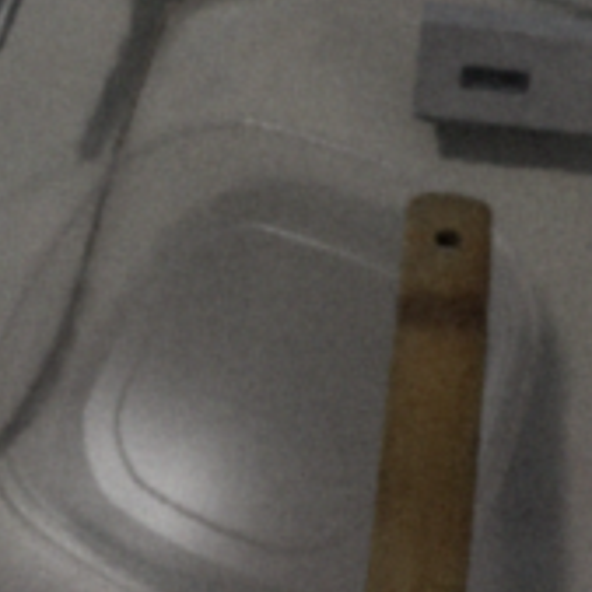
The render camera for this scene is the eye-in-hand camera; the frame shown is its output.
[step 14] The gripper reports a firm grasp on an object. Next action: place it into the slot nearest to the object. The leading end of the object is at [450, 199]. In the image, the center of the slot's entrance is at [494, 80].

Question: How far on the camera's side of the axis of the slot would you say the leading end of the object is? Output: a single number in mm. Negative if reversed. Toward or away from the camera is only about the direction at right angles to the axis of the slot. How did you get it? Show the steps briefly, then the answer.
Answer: Leading end at [450, 199], slot at [494, 80]
Gap along the axis ≈ 82.1 mm
Pushed straight in, it lands at [458, 81]
Its miss has a component of 1.8 px further from the camera
Scale that way ≈ 2.34 px/mm
Offset = 1.8 / 2.34 = 0.8 mm
Answer: -0.8
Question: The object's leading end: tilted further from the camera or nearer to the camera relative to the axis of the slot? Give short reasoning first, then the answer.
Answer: If it were straight, the object would be seen about 34° from end-on
It's seen about 46° from end-on
Its rear end leans 46 - 34 = 12° further from the camera, so its leading end points nearer to the camera
Answer: Nearer
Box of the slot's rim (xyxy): [459, 64, 531, 95]
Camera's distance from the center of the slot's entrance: 31.0 cm
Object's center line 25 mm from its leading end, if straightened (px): [446, 250]
